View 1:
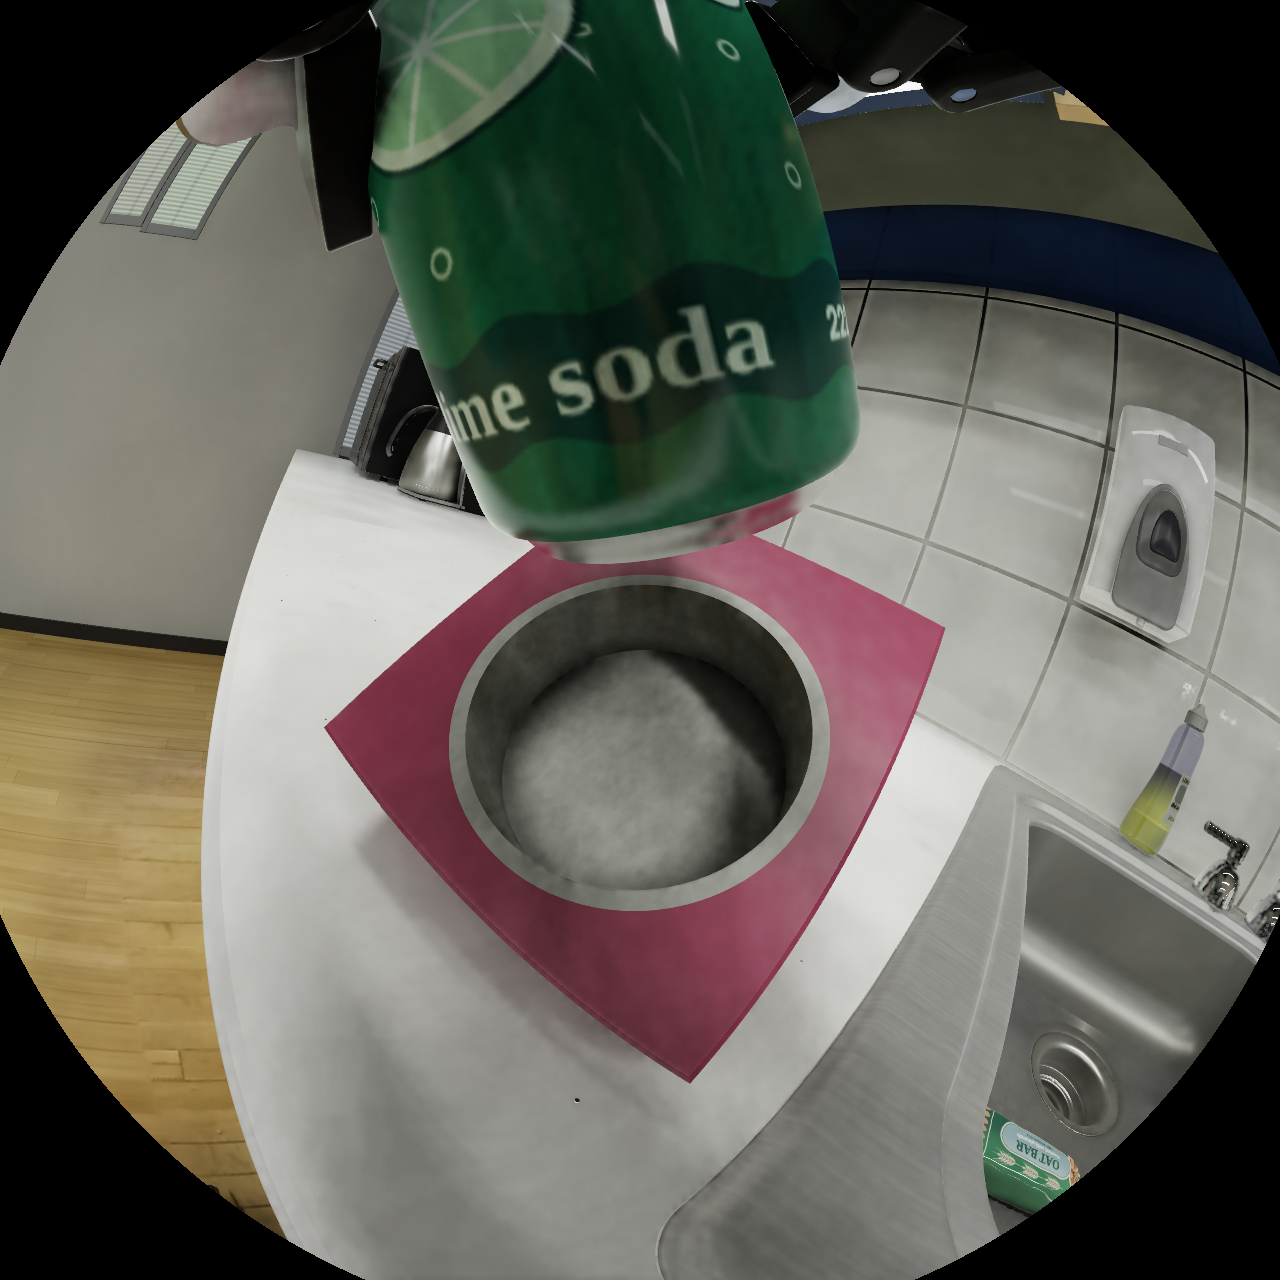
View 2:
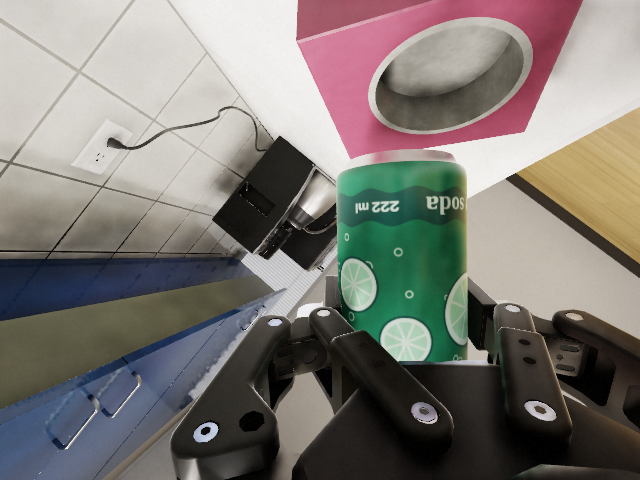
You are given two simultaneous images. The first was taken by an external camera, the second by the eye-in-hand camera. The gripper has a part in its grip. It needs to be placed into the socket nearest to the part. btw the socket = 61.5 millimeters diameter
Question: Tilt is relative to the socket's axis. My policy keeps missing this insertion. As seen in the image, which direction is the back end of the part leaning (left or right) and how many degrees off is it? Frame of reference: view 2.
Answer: Left, 4.7 degrees

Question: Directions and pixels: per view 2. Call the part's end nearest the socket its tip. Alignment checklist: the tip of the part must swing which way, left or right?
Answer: left

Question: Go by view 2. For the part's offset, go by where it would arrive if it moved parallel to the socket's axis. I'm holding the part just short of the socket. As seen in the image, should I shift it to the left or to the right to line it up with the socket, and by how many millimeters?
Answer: To the right, 22.9 mm

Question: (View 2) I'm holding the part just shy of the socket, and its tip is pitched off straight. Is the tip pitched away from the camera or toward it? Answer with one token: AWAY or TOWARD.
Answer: TOWARD

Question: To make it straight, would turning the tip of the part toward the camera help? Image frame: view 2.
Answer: No

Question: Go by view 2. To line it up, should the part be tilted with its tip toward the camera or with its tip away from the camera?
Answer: Tilt it 18.3° with its tip away from the camera.

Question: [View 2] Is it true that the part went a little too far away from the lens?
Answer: Yes

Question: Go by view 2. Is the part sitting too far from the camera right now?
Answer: Yes

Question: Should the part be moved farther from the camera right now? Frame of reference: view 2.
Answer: No
